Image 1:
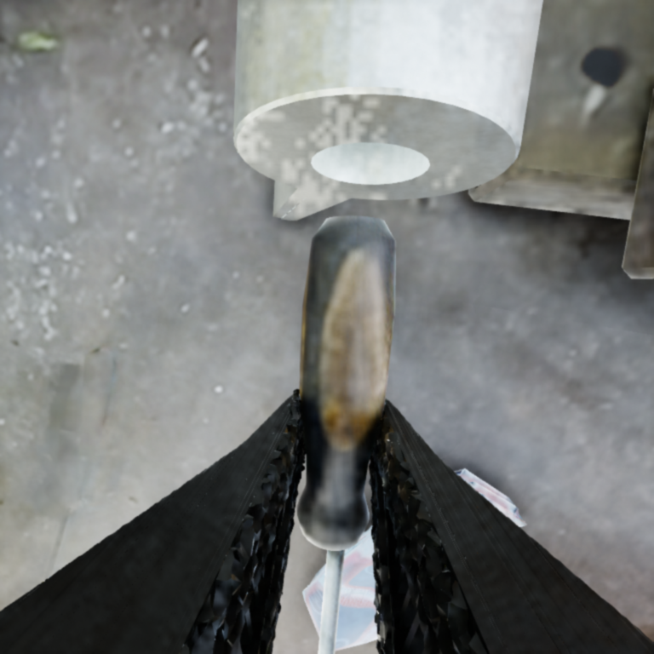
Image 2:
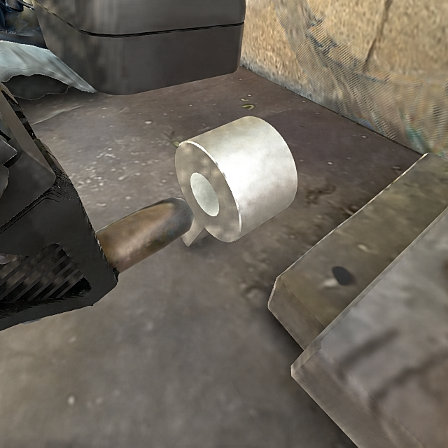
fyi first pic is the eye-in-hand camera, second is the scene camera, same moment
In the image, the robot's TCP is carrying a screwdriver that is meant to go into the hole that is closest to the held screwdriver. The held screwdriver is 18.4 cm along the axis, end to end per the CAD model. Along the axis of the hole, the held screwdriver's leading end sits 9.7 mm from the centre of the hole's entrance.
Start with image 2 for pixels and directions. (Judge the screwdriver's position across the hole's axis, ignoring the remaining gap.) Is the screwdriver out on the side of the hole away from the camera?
Yes
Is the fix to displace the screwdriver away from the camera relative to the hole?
No
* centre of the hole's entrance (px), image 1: [369, 167]
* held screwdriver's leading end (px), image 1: [355, 216]
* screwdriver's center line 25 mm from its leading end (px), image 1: [347, 316]
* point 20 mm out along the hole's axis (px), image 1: [361, 257]
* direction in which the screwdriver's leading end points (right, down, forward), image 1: [0.07, -0.99, -0.15]
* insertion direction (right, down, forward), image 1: [0.08, -0.99, -0.15]
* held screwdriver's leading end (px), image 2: [188, 209]
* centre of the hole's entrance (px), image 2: [204, 195]
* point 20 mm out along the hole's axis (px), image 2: [172, 212]
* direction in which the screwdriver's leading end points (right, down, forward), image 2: [0.78, -0.47, 0.41]
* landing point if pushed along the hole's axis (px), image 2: [202, 201]
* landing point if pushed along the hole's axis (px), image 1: [359, 175]
